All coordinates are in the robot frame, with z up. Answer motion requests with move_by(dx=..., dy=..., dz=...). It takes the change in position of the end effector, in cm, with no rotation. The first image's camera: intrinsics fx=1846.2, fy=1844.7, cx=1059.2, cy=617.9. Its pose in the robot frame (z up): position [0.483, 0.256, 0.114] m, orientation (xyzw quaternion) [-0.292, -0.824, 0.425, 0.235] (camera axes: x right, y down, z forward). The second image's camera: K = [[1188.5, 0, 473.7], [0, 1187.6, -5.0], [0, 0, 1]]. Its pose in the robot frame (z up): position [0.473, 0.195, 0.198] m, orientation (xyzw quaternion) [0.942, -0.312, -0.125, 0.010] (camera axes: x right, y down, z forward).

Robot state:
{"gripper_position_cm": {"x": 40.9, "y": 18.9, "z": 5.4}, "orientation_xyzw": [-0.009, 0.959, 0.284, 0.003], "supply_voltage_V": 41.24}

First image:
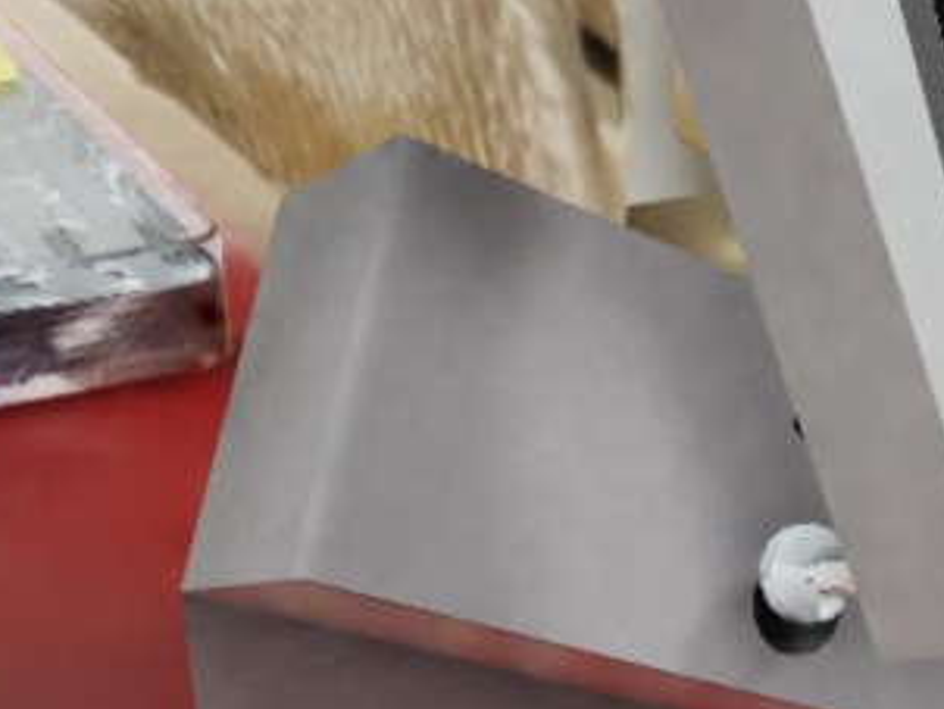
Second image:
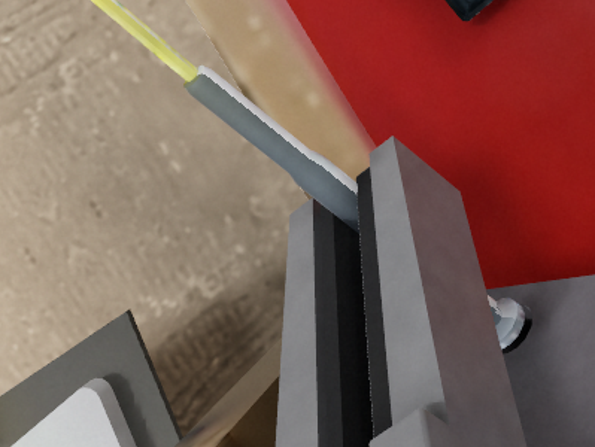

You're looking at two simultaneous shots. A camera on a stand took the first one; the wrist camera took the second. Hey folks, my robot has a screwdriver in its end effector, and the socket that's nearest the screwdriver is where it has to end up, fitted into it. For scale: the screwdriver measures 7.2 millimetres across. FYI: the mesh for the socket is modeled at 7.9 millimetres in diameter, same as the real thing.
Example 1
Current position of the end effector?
{"x": 40.9, "y": 18.9, "z": 5.4}
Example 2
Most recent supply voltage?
41.24 V
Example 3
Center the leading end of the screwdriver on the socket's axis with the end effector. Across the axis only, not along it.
move_by(dx=-0.1, dy=0.1, dz=-0.2)
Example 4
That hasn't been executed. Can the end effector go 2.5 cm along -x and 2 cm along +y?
move_by(dx=-2.5, dy=2.0, dz=0.0)
